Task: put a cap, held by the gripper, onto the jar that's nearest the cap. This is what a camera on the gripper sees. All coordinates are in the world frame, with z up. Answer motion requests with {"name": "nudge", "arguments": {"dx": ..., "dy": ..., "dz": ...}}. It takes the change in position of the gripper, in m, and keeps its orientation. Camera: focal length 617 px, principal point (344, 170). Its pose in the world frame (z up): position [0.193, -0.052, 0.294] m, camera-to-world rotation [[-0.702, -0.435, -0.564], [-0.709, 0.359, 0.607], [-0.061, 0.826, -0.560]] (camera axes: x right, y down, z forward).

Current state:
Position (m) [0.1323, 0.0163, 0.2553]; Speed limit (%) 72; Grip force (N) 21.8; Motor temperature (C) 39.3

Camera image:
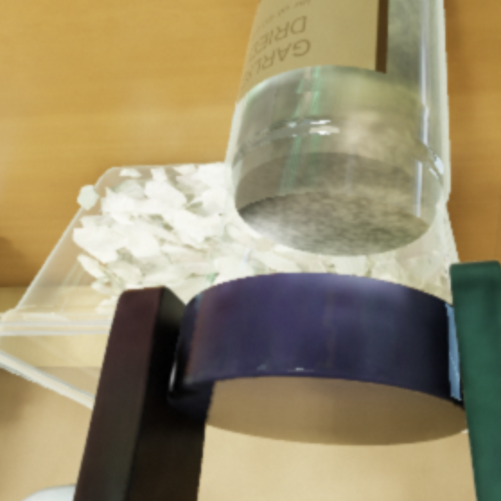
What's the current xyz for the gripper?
[0.1323, 0.0163, 0.2553]
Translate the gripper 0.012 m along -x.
{"name": "nudge", "arguments": {"dx": -0.0120, "dy": 0.0000, "dz": 0.0000}}
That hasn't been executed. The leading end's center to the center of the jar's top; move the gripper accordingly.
{"name": "nudge", "arguments": {"dx": -0.0017, "dy": 0.0025, "dz": -0.0233}}
